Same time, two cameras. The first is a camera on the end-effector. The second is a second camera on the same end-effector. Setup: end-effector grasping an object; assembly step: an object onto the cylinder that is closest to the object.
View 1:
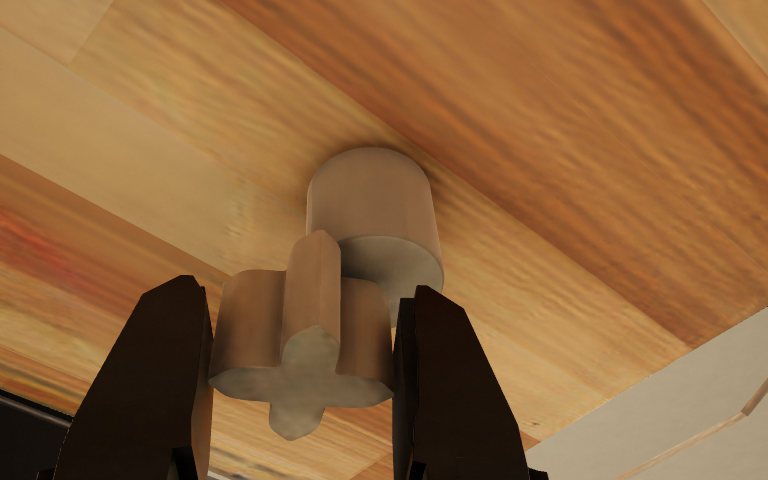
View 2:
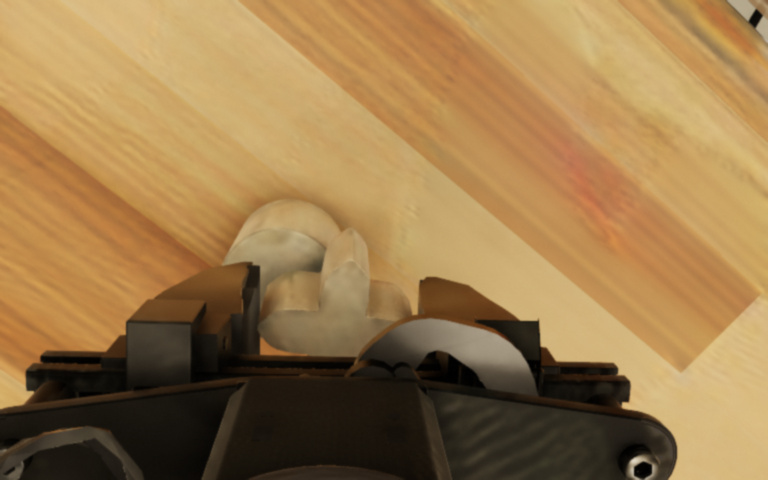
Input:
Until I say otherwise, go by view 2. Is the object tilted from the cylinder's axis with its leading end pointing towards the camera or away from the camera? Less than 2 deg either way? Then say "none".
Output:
none
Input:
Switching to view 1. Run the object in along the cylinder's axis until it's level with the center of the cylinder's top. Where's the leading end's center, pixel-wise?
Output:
(307, 282)
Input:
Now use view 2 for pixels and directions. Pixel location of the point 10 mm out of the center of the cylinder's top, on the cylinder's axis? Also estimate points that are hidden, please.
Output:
(275, 301)
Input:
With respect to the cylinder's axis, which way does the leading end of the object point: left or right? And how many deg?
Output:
Left, 1 deg
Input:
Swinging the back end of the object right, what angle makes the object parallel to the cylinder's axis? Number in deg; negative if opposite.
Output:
-1
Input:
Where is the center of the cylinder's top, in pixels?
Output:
(280, 286)
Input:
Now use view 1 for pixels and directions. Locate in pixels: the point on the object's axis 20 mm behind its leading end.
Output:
(303, 368)
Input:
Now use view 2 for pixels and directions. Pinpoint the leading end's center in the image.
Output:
(339, 295)
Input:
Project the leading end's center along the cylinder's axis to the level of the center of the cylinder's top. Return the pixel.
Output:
(339, 291)
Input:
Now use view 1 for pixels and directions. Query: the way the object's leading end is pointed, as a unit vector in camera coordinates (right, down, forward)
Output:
[-0.04, -0.67, 0.75]
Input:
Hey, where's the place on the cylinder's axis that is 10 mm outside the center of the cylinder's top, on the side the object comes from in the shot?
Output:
(377, 322)
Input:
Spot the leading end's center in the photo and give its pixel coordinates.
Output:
(307, 290)
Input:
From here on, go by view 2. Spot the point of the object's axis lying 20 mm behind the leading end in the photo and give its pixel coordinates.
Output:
(338, 327)
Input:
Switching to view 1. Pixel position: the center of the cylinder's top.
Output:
(375, 286)
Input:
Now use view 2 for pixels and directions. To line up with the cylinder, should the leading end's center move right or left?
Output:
Left
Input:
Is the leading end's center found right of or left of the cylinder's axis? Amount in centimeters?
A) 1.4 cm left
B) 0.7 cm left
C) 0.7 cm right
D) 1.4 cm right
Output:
D
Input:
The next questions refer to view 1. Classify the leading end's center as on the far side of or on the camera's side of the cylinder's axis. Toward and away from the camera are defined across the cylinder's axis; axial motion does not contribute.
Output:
Camera's side
